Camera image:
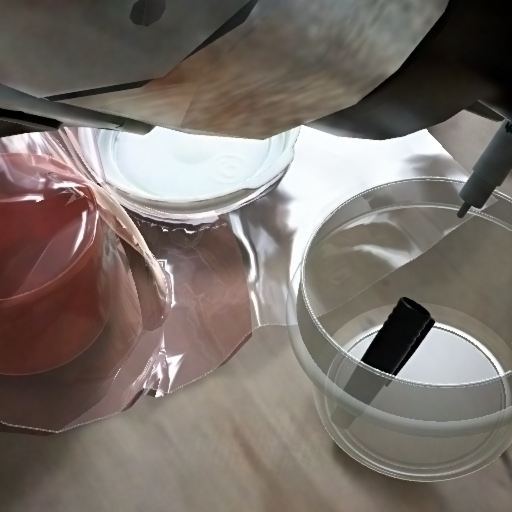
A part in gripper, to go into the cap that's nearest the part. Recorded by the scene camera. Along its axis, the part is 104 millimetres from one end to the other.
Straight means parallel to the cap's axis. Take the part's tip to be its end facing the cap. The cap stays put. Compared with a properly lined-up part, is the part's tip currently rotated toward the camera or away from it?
The tip is rotated 10° away from the camera.

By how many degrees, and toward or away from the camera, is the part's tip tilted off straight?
10 degrees, away from the camera.

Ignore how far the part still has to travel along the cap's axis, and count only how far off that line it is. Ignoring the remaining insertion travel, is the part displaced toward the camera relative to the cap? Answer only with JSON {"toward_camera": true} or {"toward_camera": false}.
{"toward_camera": true}

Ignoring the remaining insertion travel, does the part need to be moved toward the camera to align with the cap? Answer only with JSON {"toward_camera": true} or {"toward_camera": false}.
{"toward_camera": false}

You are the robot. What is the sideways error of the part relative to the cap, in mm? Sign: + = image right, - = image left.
-5 mm

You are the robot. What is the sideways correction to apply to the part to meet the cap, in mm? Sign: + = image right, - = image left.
+5 mm

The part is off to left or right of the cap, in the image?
Left
